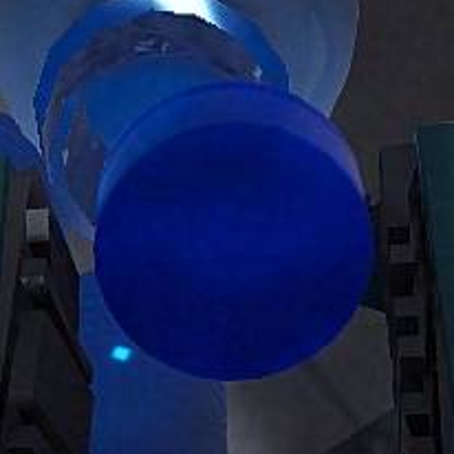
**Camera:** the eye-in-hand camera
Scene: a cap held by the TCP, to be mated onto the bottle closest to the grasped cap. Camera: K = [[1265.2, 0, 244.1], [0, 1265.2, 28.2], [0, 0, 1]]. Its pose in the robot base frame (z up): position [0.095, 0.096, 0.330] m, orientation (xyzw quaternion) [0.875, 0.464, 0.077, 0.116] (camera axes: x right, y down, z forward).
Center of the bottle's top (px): [160, 161]
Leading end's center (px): [230, 205]
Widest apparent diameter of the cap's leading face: 265 px
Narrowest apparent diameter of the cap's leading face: 243 px
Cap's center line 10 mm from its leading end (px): [233, 246]
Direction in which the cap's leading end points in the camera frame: [-0.04, -0.28, 0.96]
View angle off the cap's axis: 24°
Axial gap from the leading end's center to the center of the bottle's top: 1.0 mm
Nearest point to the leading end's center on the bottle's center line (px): [159, 164]
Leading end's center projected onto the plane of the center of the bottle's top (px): [230, 201]
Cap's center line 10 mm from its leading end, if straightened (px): [232, 245]
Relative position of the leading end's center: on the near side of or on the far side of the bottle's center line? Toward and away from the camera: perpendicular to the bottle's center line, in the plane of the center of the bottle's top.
Far side
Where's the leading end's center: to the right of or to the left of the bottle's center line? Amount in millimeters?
Right, 7.8 mm
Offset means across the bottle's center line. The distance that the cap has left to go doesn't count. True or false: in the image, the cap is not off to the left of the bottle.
True
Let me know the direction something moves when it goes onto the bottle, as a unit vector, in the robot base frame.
[0.00, 0.00, -1.00]
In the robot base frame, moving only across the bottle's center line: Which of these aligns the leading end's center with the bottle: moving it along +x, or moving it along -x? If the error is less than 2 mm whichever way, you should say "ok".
-x
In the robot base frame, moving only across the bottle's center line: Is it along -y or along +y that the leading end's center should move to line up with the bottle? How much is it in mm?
-y, 3.6 mm
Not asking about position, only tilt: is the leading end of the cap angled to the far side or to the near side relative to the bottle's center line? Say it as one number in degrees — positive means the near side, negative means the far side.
0
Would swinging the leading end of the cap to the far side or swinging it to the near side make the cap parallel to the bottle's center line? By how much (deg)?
0°
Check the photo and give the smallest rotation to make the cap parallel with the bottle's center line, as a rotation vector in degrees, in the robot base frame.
[1, -1, 0]
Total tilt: 1°
